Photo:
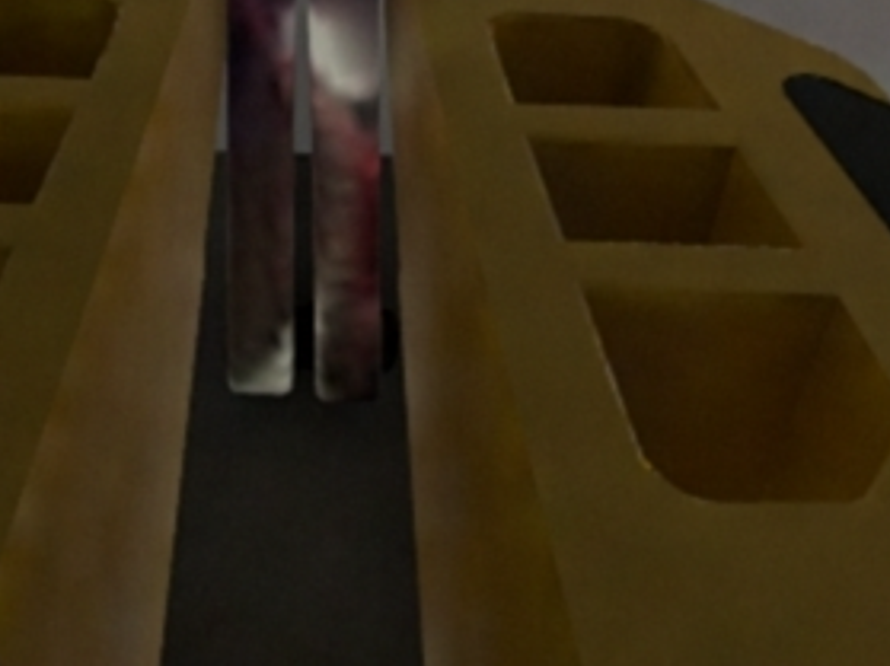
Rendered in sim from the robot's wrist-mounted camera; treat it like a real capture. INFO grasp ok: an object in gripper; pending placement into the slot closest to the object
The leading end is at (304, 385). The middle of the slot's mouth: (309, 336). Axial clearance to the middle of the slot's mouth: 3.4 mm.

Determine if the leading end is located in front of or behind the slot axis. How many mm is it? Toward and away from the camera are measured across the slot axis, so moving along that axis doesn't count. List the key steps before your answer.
Leading end at (304, 385), slot at (309, 336)
Gap along the axis ≈ 3.4 mm
Pushed straight in, it lands at (309, 412)
Its miss has a component of 73.2 px toward the viewer
Scale that way ≈ 9.19 px/mm
Offset = 73.2 / 9.19 = 8.0 mm
So: in front, 8.0 mm
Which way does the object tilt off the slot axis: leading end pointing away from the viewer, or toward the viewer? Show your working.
If it were straight, the object would be seen about 40° from end-on
It's seen about 37° from end-on
Its tail end leans 40 - 37 = 3° toward the viewer, so its leading end points away from the viewer
So: away
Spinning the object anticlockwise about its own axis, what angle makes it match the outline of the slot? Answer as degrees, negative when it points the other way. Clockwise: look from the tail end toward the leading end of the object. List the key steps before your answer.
Across its leading end, its midline runs from (229, 382) to (379, 387)
Matched to the slot, that would run from (231, 372) to (379, 398)
So it's rolled about 9° anticlockwise
So: -9
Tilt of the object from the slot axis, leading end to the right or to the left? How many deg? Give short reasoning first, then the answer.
Leading end at (304, 385)
30 mm back along its center line: (302, 135)
If it were straight, that would be at (254, 129)
The difference has a component of 45.8 px to the right
At about 11.25 px/mm, that's 45.8 / 11.25 = 4.1 mm
Its tail end leans asin(4.1 / 30) = 8° that way, so its leading end points to the left
So: left, 8°
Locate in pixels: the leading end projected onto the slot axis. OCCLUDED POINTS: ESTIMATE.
(304, 311)
